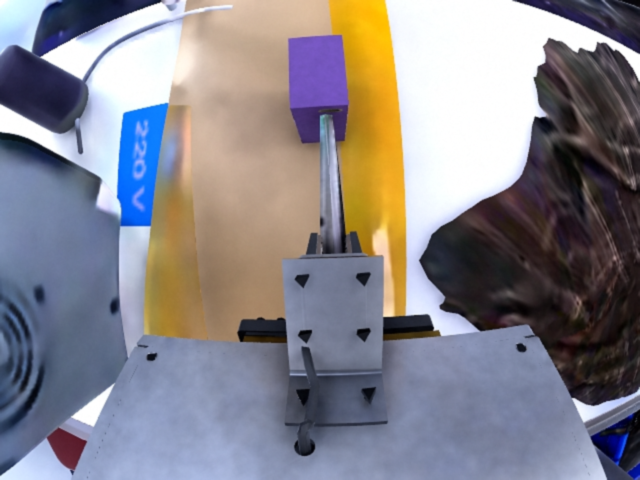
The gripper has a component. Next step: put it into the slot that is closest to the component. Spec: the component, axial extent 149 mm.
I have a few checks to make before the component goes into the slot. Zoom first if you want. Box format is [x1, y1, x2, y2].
[270, 80, 370, 180]
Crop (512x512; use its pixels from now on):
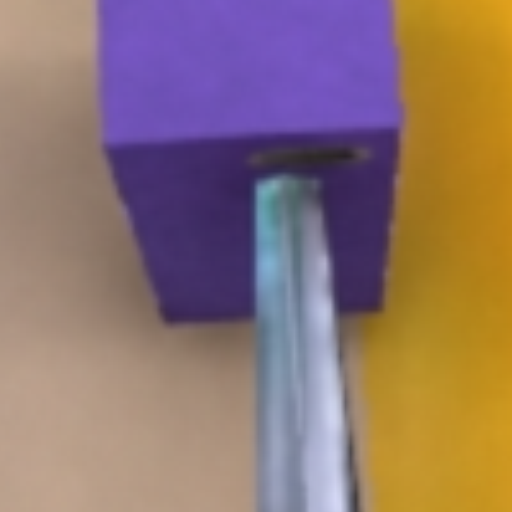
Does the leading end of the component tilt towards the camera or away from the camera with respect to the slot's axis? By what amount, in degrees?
towards, 5°
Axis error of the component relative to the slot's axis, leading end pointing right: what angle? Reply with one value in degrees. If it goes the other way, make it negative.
0
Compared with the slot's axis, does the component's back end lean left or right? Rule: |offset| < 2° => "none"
none
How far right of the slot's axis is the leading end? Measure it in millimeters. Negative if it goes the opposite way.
-2.7
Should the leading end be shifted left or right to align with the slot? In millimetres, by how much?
right, 2.7 mm
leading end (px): (287, 176)
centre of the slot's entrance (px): (309, 157)
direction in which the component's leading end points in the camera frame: [-0.05, -0.99, -0.09]
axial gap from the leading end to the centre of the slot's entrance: 2.3 mm
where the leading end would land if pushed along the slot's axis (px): (286, 159)
